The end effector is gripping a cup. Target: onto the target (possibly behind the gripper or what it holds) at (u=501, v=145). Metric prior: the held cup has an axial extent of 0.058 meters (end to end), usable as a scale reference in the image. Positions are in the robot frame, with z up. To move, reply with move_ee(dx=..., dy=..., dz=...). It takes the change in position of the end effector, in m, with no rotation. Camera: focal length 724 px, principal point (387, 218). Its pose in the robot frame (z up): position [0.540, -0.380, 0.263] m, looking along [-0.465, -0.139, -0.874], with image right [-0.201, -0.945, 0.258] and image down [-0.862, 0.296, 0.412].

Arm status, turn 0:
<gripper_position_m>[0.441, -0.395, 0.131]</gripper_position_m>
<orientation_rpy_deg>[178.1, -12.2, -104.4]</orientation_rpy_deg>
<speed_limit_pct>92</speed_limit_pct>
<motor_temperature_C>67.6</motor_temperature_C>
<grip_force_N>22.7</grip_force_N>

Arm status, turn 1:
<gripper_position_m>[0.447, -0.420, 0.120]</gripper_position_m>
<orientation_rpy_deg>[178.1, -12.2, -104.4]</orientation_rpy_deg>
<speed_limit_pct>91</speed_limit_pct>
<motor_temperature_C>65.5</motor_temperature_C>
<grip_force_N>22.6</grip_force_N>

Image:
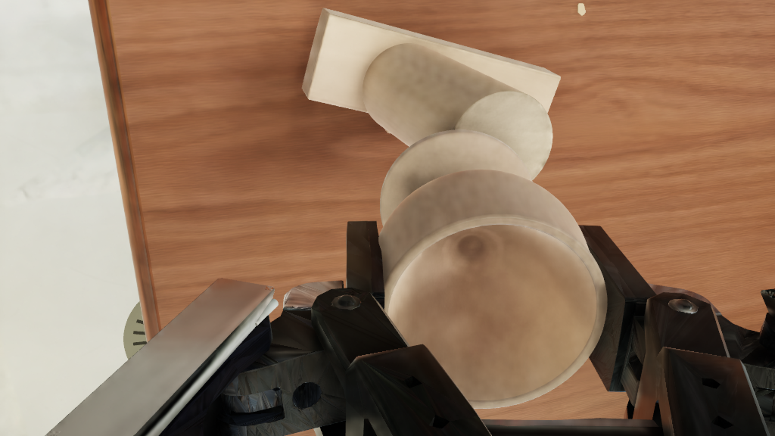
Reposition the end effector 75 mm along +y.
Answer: move_ee(dx=0.000, dy=0.075, dz=0.000)
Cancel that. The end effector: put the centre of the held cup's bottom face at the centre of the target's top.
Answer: move_ee(dx=0.008, dy=-0.018, dz=-0.008)
